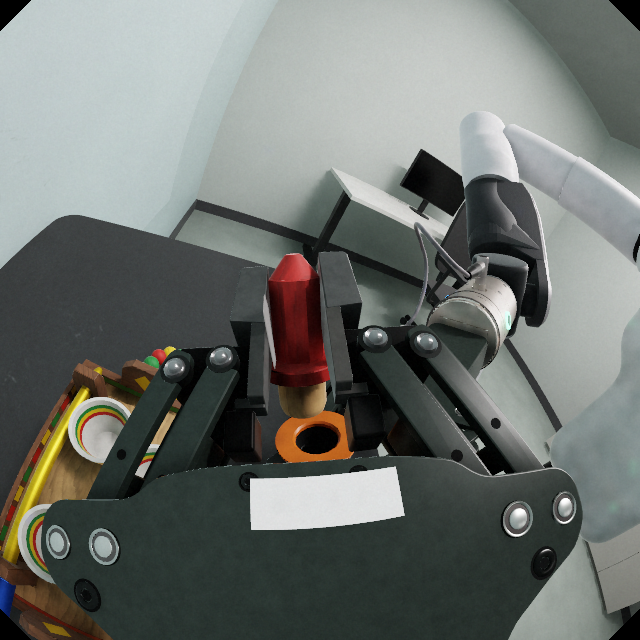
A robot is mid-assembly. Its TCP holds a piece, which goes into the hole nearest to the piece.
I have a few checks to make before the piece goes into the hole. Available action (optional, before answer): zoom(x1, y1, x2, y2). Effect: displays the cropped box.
zoom(180, 240, 440, 500)
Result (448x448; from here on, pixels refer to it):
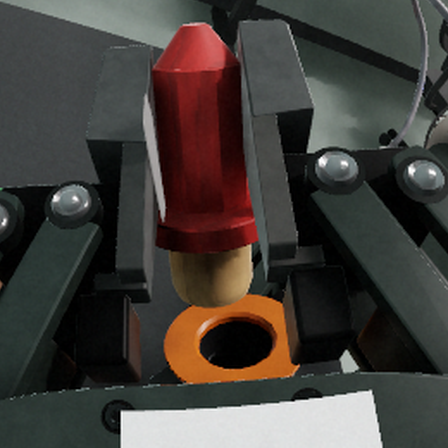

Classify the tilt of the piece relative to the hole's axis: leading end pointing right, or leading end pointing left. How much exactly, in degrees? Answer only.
1.3° left

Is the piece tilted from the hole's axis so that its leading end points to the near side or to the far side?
Near side

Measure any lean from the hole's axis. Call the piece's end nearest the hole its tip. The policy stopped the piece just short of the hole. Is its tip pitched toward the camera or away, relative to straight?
Its tip is pitched toward the camera.
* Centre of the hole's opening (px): [235, 339]
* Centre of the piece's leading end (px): [213, 288]
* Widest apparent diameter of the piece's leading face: 75 px
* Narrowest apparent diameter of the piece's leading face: 41 px
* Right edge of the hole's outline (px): [274, 334]
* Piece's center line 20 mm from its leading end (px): [204, 184]
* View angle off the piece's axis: 56.3°
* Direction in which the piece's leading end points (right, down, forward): [0.04, 0.95, 0.29]
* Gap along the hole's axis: 13.3 mm
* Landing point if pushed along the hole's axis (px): [219, 340]
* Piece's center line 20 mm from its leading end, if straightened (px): [202, 190]
